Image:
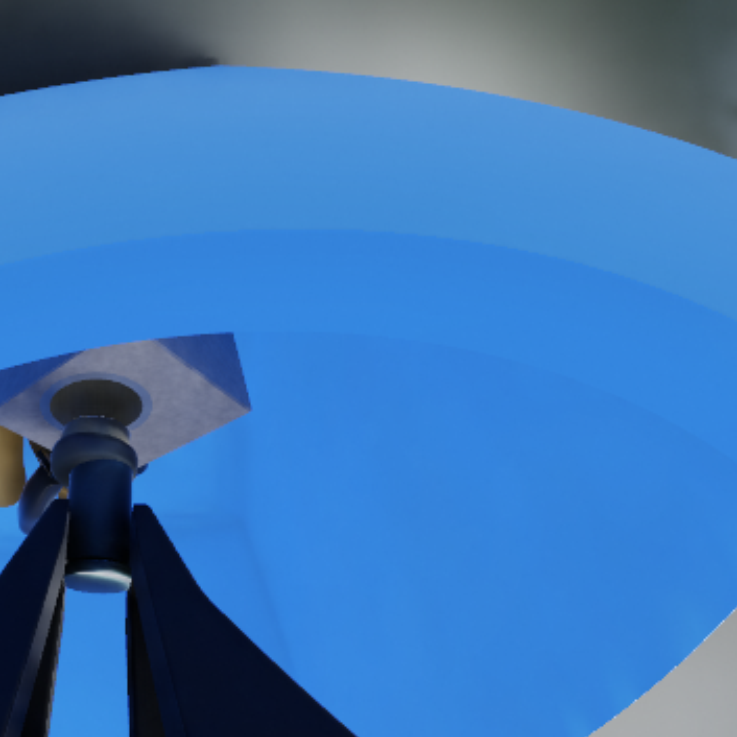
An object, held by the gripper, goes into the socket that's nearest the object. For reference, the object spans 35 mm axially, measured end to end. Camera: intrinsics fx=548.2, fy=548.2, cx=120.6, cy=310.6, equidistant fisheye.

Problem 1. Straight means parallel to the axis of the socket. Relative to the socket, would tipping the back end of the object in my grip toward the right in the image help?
Yes
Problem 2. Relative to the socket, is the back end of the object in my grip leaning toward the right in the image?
No
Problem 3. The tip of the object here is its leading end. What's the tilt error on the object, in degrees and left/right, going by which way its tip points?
5° right
